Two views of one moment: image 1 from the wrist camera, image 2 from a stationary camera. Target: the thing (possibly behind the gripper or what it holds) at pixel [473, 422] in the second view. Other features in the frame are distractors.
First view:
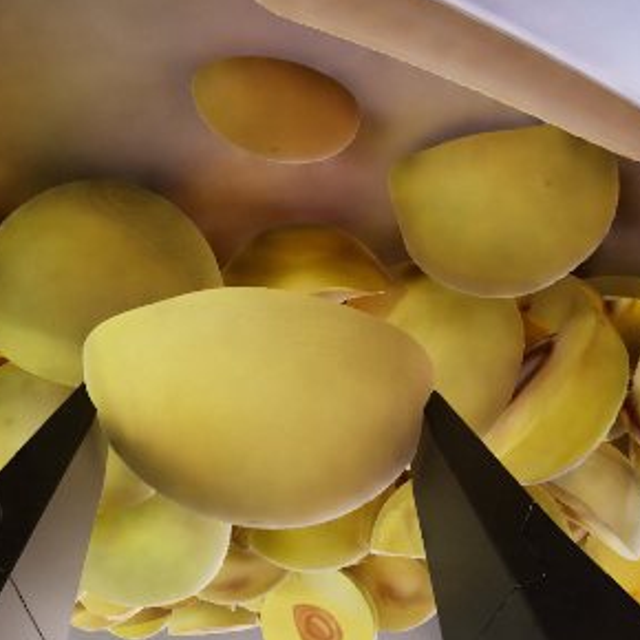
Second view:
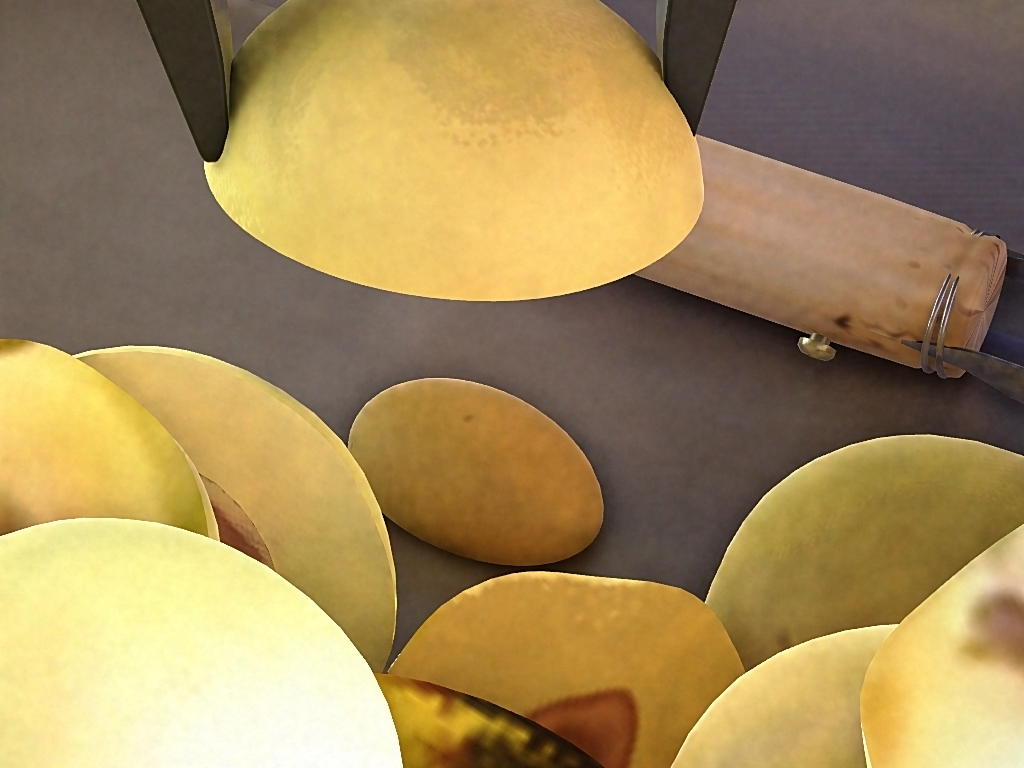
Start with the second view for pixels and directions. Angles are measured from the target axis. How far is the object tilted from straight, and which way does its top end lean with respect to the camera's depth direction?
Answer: 11 degrees, top end away from the camera

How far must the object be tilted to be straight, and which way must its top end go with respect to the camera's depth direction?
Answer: 11 degrees, top end toward the camera
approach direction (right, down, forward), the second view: [-0.02, 0.69, 0.73]
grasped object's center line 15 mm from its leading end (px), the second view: (449, 81)
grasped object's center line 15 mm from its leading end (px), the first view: (263, 448)
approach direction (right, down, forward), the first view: [-0.03, -0.97, 0.23]

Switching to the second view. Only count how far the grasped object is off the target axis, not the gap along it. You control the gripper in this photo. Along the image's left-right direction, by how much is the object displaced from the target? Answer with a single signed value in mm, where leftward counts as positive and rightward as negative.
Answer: +4 mm

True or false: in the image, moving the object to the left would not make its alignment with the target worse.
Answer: False
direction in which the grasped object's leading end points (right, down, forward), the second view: [0.00, 0.82, 0.58]
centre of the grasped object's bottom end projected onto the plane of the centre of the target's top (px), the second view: (447, 422)
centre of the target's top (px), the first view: (277, 150)

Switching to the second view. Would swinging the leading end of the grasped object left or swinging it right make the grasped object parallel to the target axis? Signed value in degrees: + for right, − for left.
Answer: -2
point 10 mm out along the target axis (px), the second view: (474, 375)
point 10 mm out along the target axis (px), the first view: (278, 192)
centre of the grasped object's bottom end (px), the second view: (451, 177)
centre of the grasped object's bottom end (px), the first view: (263, 374)
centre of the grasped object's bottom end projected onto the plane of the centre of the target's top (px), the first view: (260, 150)
